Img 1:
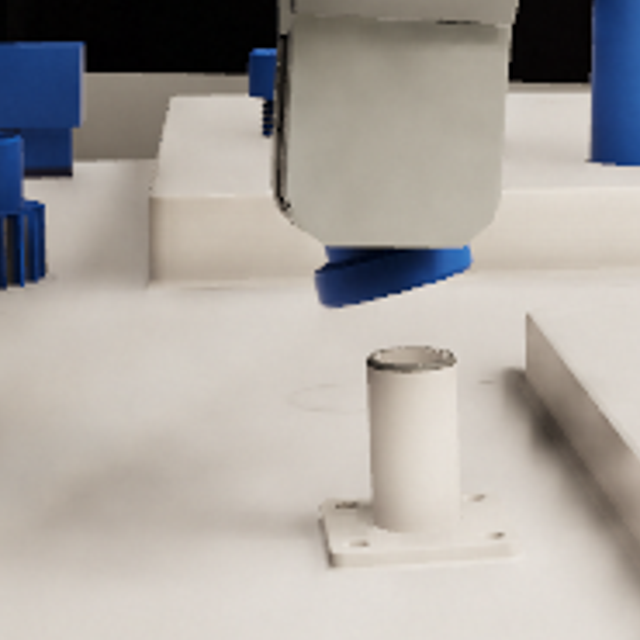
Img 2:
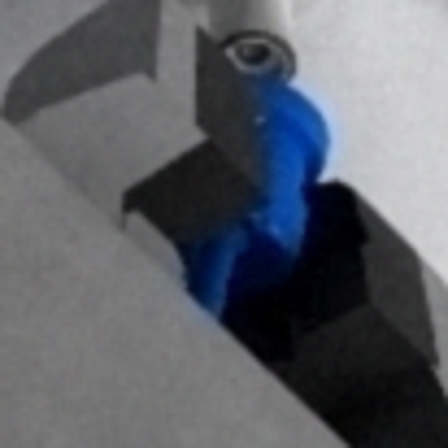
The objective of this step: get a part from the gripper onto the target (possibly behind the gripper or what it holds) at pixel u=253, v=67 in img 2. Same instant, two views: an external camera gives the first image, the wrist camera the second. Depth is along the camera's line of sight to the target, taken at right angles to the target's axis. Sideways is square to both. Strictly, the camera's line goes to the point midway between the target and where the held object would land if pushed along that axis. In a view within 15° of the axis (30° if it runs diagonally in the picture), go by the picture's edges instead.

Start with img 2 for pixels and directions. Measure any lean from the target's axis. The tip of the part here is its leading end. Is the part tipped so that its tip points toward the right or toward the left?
Its tip points toward the right.
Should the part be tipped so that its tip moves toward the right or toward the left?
Its tip should move toward the left.
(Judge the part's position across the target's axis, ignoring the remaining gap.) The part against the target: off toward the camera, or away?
away
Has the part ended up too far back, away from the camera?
Yes
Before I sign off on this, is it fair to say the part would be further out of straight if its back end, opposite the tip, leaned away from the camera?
Yes
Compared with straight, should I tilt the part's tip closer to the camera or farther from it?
Farther from the camera.
